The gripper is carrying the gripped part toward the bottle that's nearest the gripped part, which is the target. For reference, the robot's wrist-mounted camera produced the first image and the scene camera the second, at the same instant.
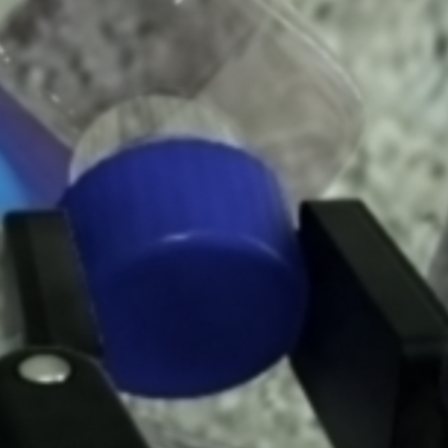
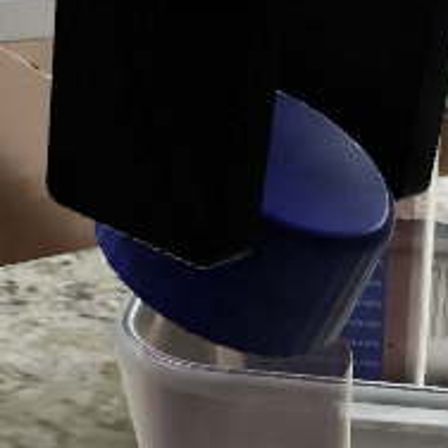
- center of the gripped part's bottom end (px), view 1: (167,230)
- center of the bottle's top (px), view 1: (165,223)
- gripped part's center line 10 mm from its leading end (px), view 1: (179,286)
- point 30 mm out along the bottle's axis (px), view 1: (184,306)
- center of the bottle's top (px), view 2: (246,350)
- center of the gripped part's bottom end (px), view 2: (224,265)
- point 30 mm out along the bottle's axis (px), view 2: (244,108)
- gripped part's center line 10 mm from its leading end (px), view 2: (257,199)
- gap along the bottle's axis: 10.6 mm
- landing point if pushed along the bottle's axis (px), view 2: (226,345)
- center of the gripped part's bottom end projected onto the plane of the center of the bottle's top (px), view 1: (161,204)
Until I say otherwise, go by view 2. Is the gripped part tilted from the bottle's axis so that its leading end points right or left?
left
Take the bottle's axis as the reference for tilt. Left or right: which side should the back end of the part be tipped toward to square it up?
Left
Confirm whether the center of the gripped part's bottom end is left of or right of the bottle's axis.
left
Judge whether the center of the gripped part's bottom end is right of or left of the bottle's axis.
left
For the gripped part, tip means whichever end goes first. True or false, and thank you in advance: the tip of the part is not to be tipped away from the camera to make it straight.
True
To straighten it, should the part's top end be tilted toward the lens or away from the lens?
Away from the lens, 11 degrees.
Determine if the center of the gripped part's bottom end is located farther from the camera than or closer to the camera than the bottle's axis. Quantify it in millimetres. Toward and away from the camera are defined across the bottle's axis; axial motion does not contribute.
1.2 mm farther
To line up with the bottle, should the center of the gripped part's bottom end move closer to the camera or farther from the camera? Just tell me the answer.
closer
